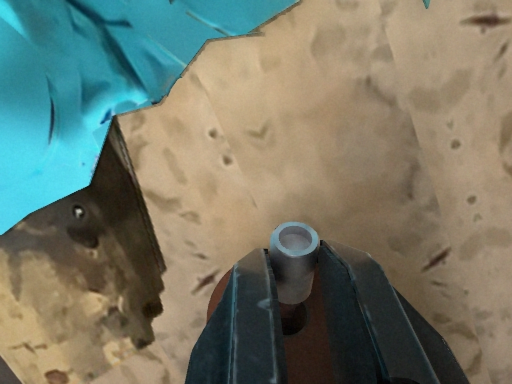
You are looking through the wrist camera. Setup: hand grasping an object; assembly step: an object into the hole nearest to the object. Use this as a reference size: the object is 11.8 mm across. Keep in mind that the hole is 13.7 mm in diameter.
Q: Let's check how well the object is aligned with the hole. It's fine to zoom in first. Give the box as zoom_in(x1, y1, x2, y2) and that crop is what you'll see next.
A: zoom_in(200, 170, 410, 380)
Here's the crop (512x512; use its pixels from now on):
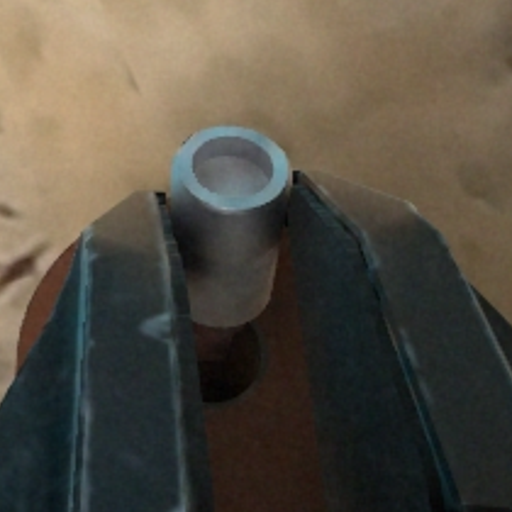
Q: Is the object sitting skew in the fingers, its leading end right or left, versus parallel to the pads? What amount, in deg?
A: 1° left
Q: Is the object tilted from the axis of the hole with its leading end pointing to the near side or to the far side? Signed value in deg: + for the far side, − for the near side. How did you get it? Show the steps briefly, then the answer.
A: If it were straight, the object would be seen about 27° from end-on
It's seen about 31° from end-on
Its back end leans 31 - 27 = 4° to the far side, so its leading end points to the near side
Final answer: -4
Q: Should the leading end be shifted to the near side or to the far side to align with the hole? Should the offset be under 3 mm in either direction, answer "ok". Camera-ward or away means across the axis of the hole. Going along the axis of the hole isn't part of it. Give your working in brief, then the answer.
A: Leading end at (208, 358), hole at (208, 351)
Gap along the axis ≈ 6.3 mm
Pushed straight in, it lands at (206, 381)
Its miss has a component of 30.3 px to the near side
Scale that way ≈ 7.38 px/mm
Offset = 30.3 / 7.38 = 4.1 mm
Final answer: Far side
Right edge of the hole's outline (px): (261, 359)
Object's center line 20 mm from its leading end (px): (220, 259)
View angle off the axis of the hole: 27°
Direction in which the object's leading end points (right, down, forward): [-0.02, 0.74, 0.67]
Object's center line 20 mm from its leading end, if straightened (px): (217, 271)
